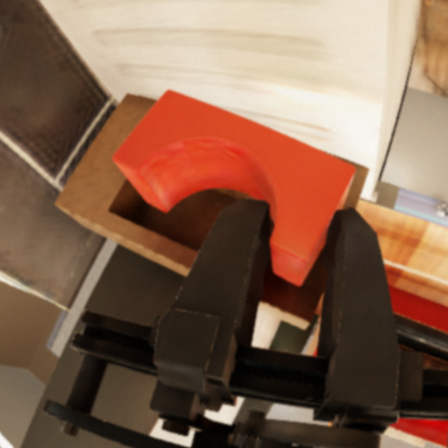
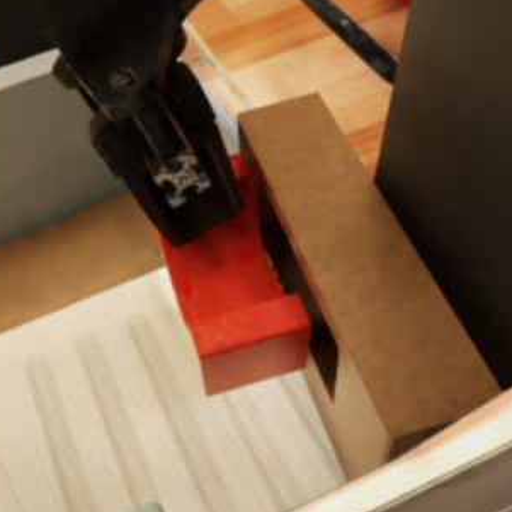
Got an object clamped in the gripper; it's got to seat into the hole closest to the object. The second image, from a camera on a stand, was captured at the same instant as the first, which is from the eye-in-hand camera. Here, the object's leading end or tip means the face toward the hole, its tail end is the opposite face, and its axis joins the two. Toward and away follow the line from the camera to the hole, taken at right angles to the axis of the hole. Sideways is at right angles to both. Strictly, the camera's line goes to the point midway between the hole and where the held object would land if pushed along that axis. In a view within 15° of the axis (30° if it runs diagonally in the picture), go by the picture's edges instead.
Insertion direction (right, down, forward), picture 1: [0.12, 0.32, 0.94]
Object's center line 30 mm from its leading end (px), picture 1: x=225, y=159
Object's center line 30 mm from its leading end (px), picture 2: x=174, y=285
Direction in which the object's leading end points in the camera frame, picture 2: [0.96, -0.27, 0.05]
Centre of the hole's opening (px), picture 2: x=293, y=283

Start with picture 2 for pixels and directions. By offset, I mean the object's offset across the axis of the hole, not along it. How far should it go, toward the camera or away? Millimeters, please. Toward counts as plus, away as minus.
+12.0 mm

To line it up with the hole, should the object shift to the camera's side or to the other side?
the camera's side
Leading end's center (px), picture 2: x=272, y=257

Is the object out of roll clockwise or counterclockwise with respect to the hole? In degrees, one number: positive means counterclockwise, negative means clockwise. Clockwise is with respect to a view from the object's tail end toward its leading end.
-6
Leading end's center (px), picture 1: x=239, y=206

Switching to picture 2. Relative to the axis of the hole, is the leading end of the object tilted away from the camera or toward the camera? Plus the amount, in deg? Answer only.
0°

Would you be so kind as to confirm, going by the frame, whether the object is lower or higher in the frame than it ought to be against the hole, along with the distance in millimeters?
Higher, 8.8 mm

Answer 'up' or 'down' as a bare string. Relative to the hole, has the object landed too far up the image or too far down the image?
up
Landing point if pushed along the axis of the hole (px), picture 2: x=276, y=256
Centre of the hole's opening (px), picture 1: x=196, y=205
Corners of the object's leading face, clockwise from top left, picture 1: x=189, y=141, x=341, y=213, x=300, y=288, x=145, y=202
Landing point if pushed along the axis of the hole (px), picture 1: x=239, y=208
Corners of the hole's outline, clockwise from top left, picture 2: x=256, y=171, x=339, y=349, x=333, y=406, x=260, y=236
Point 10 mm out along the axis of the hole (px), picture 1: x=190, y=193
